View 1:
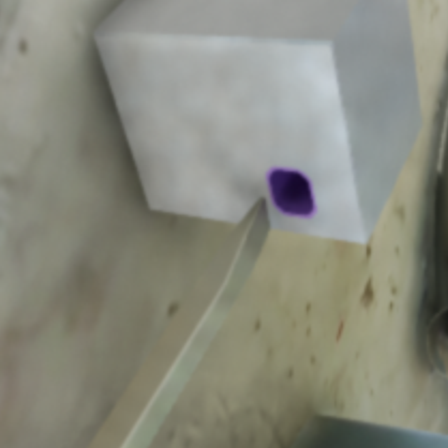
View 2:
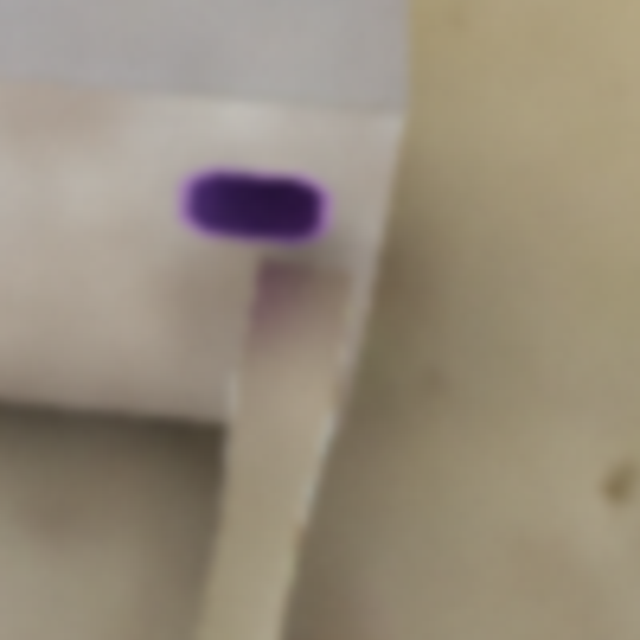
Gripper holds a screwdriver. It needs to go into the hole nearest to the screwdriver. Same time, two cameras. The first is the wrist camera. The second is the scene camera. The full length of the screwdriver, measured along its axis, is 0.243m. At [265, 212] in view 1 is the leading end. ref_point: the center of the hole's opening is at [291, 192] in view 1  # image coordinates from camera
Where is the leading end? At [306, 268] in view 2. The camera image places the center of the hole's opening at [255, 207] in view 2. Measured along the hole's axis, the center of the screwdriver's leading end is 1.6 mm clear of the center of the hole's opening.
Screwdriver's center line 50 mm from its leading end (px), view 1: [150, 396]
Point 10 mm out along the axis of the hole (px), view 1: [271, 226]
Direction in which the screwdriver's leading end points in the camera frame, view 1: [0.48, -0.51, 0.71]
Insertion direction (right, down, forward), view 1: [0.49, -0.57, 0.65]
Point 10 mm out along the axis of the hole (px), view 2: [245, 310]
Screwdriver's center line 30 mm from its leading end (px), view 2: [248, 591]
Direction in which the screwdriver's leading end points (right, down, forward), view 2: [0.24, -0.69, 0.68]
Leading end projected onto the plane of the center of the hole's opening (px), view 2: [307, 252]
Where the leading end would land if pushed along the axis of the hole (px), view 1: [269, 207]

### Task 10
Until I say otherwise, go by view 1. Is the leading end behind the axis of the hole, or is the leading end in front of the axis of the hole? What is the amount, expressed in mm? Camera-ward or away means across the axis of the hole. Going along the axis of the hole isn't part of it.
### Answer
Behind, 7 mm

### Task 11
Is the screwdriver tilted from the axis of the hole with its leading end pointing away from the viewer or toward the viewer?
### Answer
Away

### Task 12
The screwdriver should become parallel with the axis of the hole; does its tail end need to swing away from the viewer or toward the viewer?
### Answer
Away

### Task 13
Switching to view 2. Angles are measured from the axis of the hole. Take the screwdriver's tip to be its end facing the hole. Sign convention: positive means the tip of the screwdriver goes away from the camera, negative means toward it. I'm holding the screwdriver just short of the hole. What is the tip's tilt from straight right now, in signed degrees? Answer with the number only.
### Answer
2.2

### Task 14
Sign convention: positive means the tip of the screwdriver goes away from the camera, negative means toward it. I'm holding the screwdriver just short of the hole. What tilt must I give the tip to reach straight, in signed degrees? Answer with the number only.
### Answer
-2.2

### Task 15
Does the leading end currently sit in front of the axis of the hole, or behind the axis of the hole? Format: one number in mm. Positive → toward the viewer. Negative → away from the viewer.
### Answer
-6

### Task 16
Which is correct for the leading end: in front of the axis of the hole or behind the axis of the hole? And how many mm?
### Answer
Behind, 6 mm

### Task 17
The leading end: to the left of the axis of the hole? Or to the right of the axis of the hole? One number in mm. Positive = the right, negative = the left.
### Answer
5
